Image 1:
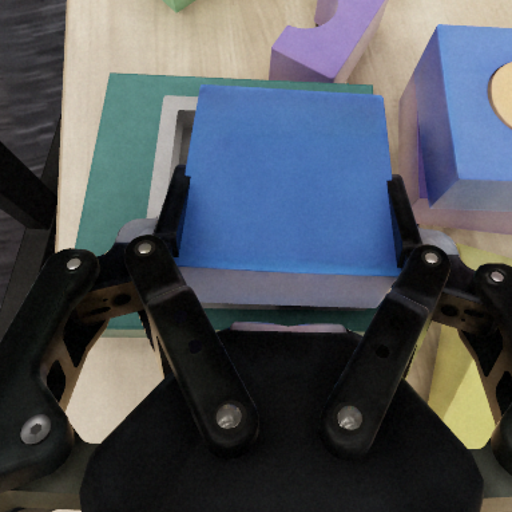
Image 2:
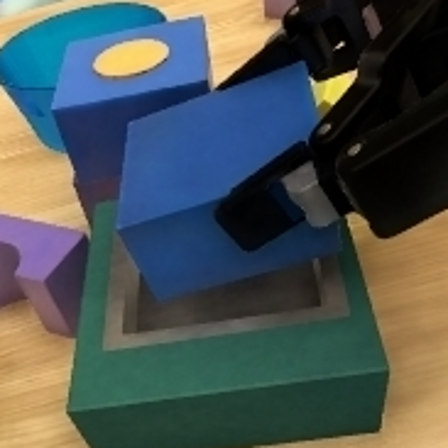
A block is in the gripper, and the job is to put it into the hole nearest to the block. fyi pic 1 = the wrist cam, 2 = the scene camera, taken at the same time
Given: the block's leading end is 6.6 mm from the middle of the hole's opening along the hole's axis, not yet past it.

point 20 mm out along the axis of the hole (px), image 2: (210, 213)
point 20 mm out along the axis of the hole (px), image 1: (259, 177)
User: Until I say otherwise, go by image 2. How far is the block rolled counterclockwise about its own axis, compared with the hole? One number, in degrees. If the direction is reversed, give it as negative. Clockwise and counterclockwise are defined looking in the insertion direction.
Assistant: -1
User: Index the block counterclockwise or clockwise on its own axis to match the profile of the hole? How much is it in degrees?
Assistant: 1 deg counterclockwise
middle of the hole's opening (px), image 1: (259, 194)
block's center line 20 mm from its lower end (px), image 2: (227, 179)
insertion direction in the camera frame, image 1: [-0.08, 0.43, 0.90]
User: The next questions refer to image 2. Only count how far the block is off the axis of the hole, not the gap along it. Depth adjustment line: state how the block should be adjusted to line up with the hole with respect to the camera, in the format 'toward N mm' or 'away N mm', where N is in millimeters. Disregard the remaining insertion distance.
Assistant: toward 10.8 mm
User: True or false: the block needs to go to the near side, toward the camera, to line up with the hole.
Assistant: True
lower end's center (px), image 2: (241, 221)
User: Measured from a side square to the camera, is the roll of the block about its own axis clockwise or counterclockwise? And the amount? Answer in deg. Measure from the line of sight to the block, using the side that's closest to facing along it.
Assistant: 9 deg clockwise
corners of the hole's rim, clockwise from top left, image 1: (177, 109), (346, 116), (352, 291), (155, 288)
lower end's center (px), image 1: (285, 215)
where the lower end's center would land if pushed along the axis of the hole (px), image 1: (284, 219)
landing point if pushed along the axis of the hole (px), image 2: (243, 234)
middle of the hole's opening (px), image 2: (218, 254)
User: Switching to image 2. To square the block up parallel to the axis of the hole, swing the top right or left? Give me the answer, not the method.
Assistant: right
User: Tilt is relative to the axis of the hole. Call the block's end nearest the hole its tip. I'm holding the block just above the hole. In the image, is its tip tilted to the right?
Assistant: Yes
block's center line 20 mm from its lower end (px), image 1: (287, 191)
